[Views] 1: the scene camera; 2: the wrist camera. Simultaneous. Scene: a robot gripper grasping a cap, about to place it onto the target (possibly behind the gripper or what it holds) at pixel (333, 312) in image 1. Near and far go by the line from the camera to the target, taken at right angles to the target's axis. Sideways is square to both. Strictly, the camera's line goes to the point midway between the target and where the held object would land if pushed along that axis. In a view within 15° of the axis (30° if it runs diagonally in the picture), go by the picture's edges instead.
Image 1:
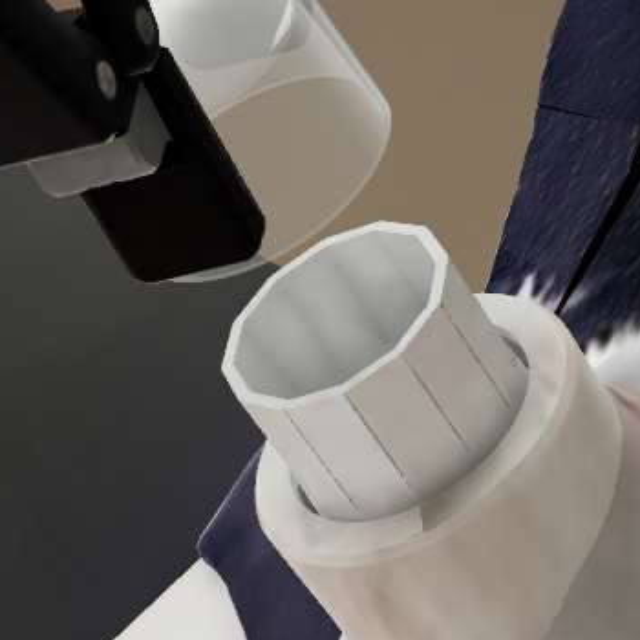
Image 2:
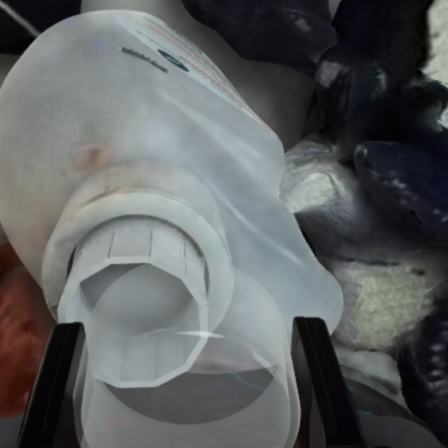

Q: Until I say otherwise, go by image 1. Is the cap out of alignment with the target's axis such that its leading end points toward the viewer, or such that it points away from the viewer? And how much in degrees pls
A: away, 2 deg
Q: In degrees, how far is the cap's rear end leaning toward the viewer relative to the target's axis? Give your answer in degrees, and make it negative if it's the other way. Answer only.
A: 2
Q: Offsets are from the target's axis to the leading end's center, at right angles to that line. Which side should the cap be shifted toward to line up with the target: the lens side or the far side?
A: the lens side
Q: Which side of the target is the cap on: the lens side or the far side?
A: the far side
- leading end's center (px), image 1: (257, 175)
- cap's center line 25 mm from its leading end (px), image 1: (178, 56)
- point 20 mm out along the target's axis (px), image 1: (269, 220)
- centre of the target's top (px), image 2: (133, 324)
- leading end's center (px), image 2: (186, 346)
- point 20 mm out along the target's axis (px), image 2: (129, 368)
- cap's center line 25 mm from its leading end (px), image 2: (186, 421)
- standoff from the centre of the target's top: 19 mm
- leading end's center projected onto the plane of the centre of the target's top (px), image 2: (184, 306)
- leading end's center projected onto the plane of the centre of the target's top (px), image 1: (318, 263)
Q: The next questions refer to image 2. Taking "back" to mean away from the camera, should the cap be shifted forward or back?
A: back
